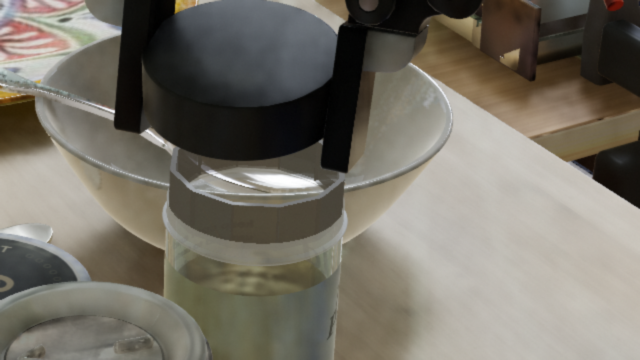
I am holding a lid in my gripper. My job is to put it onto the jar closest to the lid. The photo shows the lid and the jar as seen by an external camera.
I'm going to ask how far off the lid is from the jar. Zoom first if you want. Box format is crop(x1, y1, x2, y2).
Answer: crop(60, 0, 390, 330)
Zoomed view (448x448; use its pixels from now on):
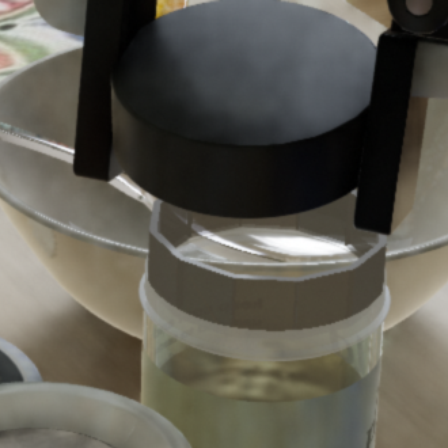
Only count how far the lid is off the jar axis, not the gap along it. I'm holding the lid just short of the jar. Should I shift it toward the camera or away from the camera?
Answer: I should shift it toward the camera.
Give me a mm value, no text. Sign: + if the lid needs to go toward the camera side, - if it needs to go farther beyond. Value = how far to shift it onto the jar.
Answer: 8
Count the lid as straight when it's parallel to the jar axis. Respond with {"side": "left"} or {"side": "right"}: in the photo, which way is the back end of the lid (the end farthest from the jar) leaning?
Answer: {"side": "left"}
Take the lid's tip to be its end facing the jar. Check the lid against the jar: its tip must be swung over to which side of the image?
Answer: Left
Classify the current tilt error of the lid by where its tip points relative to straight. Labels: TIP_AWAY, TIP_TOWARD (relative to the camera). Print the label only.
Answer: TIP_AWAY
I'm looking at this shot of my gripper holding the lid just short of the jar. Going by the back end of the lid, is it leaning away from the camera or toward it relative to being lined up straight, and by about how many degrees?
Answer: Toward the camera, 9°
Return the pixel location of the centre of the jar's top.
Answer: (268, 222)
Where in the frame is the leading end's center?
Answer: (249, 137)
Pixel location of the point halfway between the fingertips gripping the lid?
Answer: (241, 206)
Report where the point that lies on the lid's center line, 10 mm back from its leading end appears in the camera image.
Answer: (249, 93)
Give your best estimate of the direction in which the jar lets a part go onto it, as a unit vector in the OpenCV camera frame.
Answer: [-0.07, 0.88, 0.47]
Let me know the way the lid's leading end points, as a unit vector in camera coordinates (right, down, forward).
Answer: [-0.03, 0.80, 0.60]
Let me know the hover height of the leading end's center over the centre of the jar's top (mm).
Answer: 13
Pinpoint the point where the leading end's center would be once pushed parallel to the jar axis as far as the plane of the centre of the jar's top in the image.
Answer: (246, 201)
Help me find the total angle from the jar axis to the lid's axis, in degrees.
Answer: 9
